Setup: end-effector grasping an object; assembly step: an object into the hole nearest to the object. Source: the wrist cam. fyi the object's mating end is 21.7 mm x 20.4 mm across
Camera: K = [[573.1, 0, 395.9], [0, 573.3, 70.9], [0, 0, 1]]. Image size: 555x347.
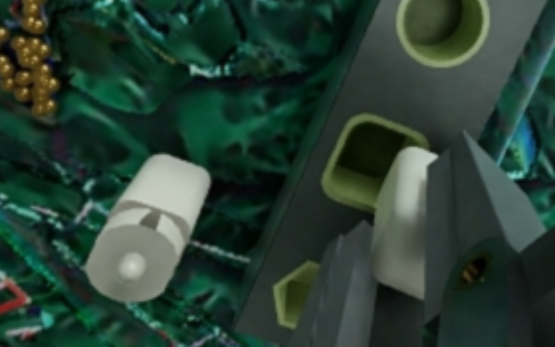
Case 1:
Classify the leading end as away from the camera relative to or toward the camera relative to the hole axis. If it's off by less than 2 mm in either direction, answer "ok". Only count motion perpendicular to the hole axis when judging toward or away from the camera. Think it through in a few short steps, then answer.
Leading end at (420, 188), hole at (376, 166)
Gap along the axis ≈ 3.3 mm
Pushed straight in, it lands at (418, 183)
Its miss has a component of 31.2 px away from the camera
Scale that way ≈ 3.33 px/mm
Offset = 31.2 / 3.33 = 9.4 mm
=> Away
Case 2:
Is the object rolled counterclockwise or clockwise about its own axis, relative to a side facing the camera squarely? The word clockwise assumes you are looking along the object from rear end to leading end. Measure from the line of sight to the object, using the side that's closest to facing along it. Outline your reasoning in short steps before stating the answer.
Across its leading end, its midline runs from (387, 175) to (454, 202)
Square to the camera, that would run from (384, 191) to (457, 186)
So it's rolled about 28° clockwise
=> Clockwise
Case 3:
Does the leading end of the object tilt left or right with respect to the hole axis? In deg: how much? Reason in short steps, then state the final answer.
Leading end at (420, 188)
30 mm back along its center line: (424, 249)
If it were straight, that would be at (445, 247)
The difference has a component of 20.3 px left
At about 4.49 px/mm, that's 20.3 / 4.49 = 4.5 mm
Its rear end leans asin(4.5 / 30) = 9° that way, so its leading end points right
=> Right, 9 degrees
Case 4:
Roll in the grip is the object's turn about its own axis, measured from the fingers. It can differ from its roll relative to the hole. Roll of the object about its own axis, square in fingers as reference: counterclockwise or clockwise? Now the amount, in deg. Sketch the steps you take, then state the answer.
Across its leading end, its midline runs from (387, 175) to (454, 202)
Square in the fingers, that would run from (395, 164) to (445, 213)
So it's rolled about 23° counterclockwise
=> Counterclockwise, 23 degrees
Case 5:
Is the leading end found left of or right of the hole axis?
Right
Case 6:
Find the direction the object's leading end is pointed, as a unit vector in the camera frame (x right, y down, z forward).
[0.01, -0.25, 0.97]
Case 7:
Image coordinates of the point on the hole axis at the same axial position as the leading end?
(377, 171)
